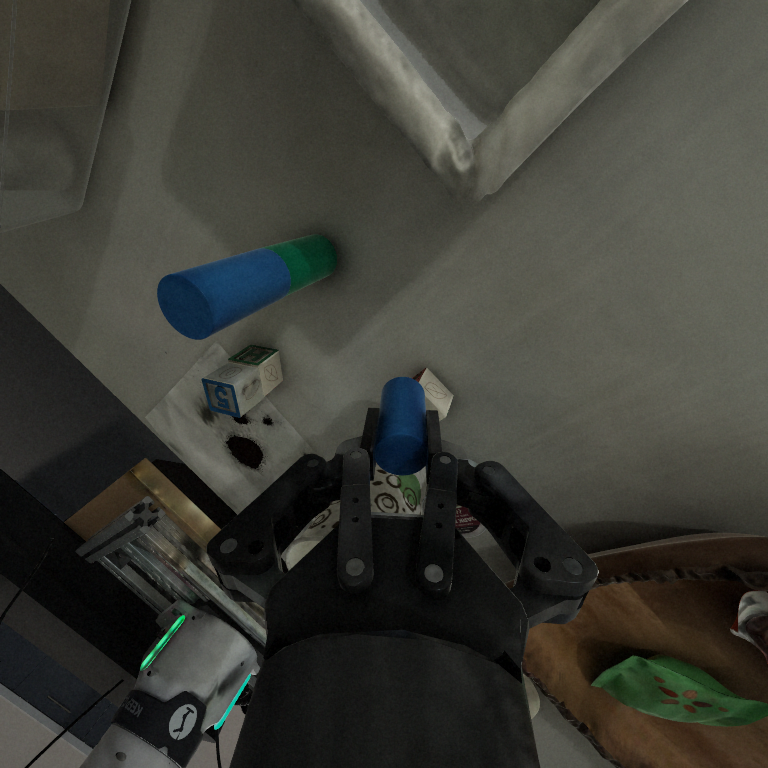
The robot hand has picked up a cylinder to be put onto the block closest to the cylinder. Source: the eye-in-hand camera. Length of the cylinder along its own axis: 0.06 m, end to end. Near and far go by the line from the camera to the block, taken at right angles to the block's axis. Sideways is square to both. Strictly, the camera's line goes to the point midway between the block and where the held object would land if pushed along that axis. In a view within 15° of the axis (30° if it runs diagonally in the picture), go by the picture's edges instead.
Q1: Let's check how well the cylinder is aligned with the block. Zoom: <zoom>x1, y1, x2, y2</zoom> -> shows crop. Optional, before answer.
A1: <zoom>290, 260, 490, 460</zoom>
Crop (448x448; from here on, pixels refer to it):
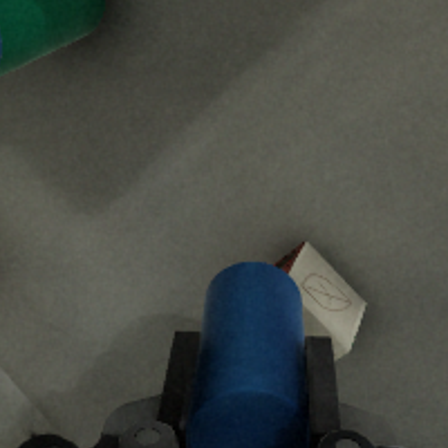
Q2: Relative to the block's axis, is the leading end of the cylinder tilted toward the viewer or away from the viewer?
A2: Away
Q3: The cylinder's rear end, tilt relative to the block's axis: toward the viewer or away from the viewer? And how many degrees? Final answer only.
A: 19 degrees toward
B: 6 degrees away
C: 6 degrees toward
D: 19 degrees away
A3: C
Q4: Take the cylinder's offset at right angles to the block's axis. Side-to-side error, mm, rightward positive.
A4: -13.5 mm
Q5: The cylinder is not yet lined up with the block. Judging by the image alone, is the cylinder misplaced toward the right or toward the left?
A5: Toward the left
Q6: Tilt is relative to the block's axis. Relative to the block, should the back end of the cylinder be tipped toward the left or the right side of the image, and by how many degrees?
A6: Toward the left side, 15 degrees
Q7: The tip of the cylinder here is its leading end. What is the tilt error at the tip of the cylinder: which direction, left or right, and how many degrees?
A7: Left, 15°
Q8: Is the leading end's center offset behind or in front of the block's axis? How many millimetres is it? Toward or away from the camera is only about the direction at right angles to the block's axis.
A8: In front, 12.8 mm
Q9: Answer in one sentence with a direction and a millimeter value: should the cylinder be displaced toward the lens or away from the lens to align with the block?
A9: It should be displaced 12.8 mm away from the lens.
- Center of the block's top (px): (283, 340)
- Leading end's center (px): (253, 302)
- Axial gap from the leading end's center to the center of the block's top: 7.0 mm
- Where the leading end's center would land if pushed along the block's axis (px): (259, 291)
